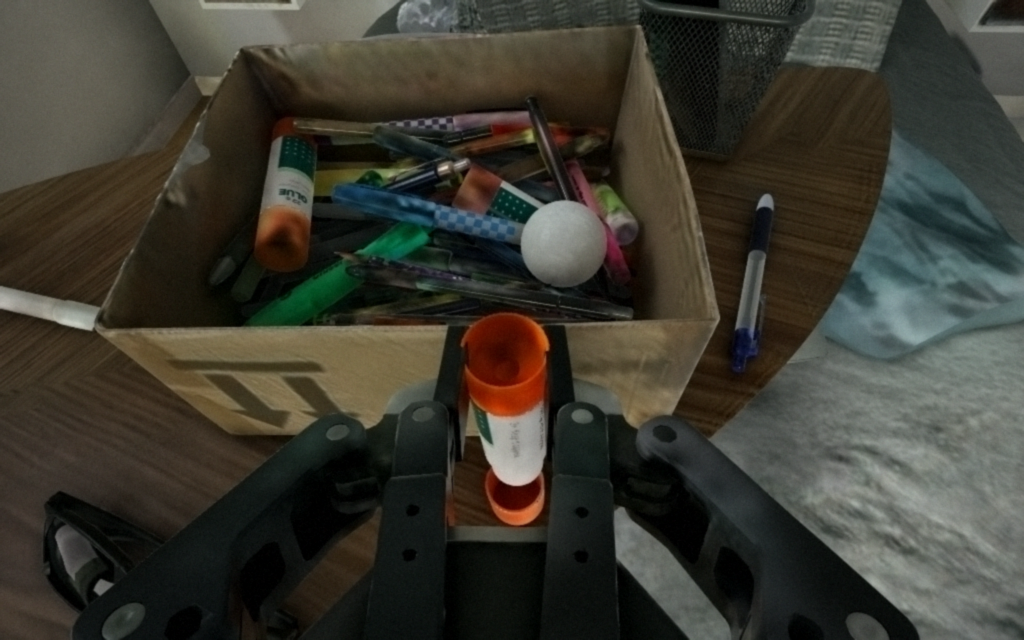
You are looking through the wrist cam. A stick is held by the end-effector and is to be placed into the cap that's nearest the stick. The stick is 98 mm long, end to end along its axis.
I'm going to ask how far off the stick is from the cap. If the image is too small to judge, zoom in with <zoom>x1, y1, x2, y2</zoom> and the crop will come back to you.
<zoom>390, 350, 610, 570</zoom>
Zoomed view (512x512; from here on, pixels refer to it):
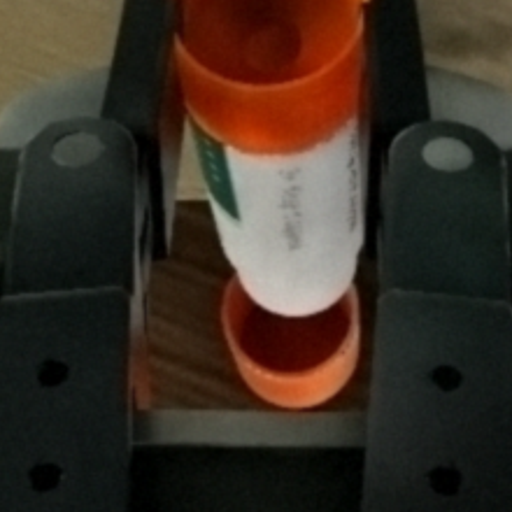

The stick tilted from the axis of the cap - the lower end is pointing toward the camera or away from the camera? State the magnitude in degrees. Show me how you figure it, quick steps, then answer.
If it were straight, the stick would be seen about 19° from end-on
It's seen about 18° from end-on
Its back end leans 19 - 18 = 1° toward the camera, so its lower end points away from the camera
Answer: away, 1°

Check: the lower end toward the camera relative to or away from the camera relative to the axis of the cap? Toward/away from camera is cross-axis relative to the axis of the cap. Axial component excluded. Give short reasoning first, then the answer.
Lower end at (296, 254), cap at (290, 308)
Gap along the axis ≈ 5.1 mm
Pushed straight in, it lands at (297, 263)
Its miss has a component of 42.7 px away from the camera
Scale that way ≈ 5.11 px/mm
Offset = 42.7 / 5.11 = 8.4 mm
Answer: away

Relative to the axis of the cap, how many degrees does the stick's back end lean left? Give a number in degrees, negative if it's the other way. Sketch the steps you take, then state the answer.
Lower end at (296, 254)
50 mm back along its center line: (284, 151)
If it were straight, that would be at (279, 147)
The difference has a component of 4.0 px right
At about 6.34 px/mm, that's 4.0 / 6.34 = 0.6 mm
Its back end leans asin(0.6 / 50) = 1° that way, so its lower end points left
Answer: -1

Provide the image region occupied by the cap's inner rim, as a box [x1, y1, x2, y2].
[228, 248, 351, 371]

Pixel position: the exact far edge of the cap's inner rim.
(279, 248)

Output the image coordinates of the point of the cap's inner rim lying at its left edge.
(227, 319)

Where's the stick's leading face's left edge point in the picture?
(235, 265)

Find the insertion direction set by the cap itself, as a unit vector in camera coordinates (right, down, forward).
[0.06, 0.56, 0.83]

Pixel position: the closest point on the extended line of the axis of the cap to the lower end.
(288, 300)

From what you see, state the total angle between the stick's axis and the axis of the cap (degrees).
1°
